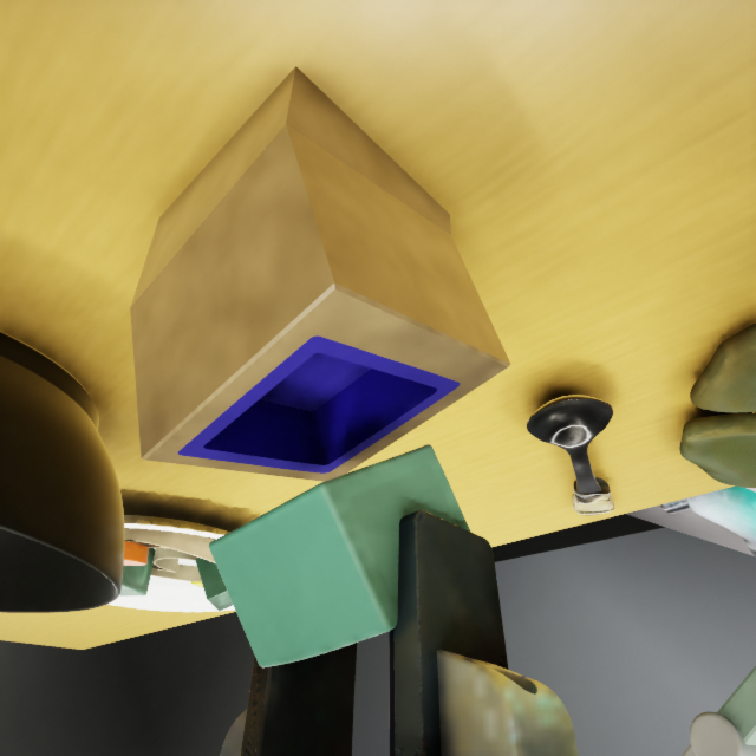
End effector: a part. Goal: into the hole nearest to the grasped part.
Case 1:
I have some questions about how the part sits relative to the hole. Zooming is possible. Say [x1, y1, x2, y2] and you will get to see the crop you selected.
[160, 286, 630, 756]
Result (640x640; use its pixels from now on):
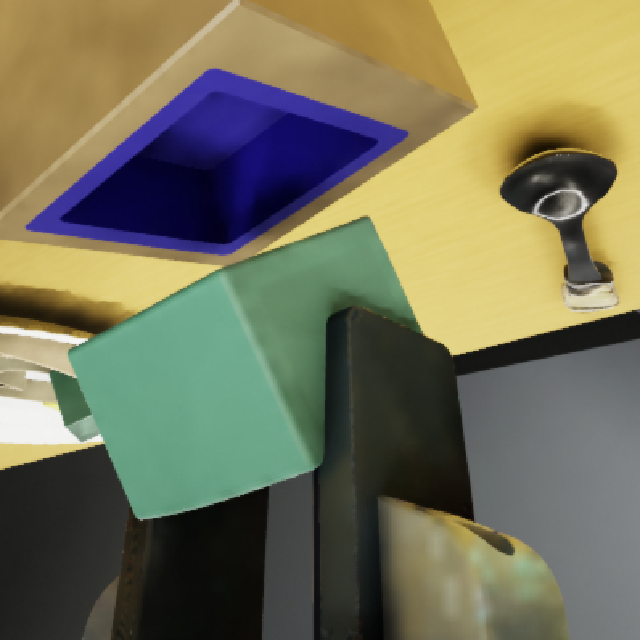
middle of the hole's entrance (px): [224, 179]
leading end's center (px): [218, 276]
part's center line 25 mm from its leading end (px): [291, 439]
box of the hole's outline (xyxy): [56, 85, 381, 246]
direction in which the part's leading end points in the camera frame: [-0.43, -0.89, 0.17]
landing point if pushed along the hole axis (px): [197, 188]
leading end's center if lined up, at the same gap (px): [246, 267]

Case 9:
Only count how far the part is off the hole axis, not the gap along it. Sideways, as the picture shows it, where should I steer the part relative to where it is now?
Further right

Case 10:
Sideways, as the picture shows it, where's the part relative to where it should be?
Too far left

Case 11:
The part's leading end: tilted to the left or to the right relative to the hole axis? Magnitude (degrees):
left, 10 degrees

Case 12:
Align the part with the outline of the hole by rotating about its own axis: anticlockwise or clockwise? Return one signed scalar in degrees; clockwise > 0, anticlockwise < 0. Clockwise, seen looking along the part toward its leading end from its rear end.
3

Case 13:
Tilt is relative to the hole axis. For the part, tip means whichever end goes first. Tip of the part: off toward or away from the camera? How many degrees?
Toward, 19°

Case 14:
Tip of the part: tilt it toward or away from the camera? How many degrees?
Away, 19°
